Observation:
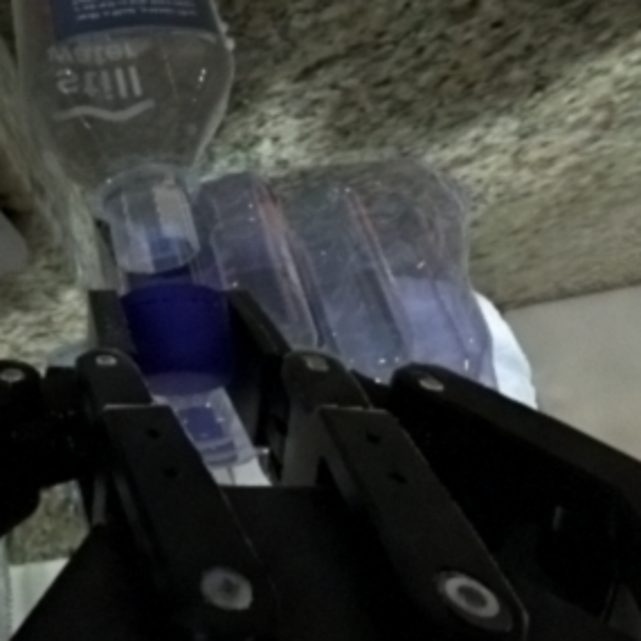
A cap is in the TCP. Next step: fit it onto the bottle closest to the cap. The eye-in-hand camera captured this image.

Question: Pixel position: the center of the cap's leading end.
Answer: (168, 305)
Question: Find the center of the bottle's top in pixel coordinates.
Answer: (158, 255)
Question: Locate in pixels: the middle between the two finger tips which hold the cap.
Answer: (164, 327)
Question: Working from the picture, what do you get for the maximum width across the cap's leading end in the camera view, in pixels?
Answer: 114
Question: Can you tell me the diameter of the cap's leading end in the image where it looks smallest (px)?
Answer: 42
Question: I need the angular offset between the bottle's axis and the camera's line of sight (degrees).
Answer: 65
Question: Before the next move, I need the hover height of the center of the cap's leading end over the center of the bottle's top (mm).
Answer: 17.0
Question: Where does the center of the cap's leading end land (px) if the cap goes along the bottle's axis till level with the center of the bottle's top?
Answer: (156, 248)
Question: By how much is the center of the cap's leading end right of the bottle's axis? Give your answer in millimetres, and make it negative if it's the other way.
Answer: -0.1
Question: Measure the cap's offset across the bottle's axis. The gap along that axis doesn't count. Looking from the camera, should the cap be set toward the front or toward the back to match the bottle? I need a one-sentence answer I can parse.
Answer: It should be set toward the back.
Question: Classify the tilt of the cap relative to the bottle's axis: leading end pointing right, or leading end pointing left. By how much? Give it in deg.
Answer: 6 degrees right
